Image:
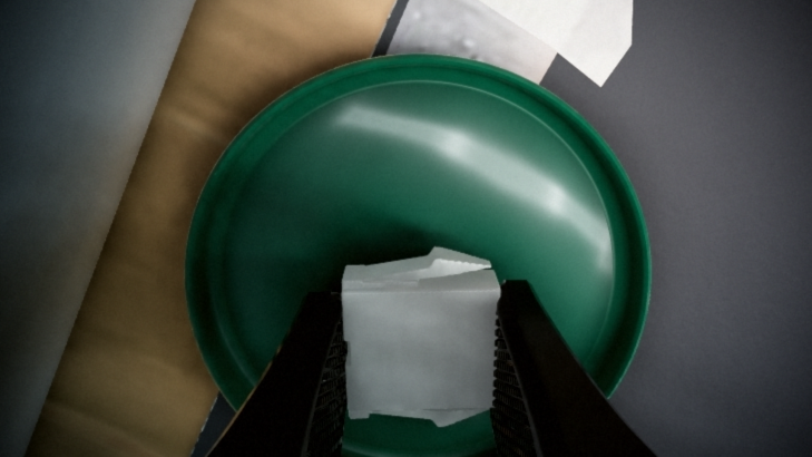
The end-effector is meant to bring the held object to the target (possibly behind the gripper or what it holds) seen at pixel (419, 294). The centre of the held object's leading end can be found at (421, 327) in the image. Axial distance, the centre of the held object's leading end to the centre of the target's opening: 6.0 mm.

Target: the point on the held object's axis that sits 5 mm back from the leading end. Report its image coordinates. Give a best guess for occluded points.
(421, 340)
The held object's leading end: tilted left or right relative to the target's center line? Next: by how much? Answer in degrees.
0°
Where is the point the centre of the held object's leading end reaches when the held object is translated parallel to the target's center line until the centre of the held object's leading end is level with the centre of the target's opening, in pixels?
(421, 314)
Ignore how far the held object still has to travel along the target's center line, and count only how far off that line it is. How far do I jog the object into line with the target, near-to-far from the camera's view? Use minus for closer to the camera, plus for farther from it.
-4.1 mm
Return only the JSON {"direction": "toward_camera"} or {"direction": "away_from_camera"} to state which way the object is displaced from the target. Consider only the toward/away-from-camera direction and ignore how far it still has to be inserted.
{"direction": "away_from_camera"}
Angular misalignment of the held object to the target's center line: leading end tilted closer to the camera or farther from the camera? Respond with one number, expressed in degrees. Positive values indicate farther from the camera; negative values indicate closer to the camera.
0
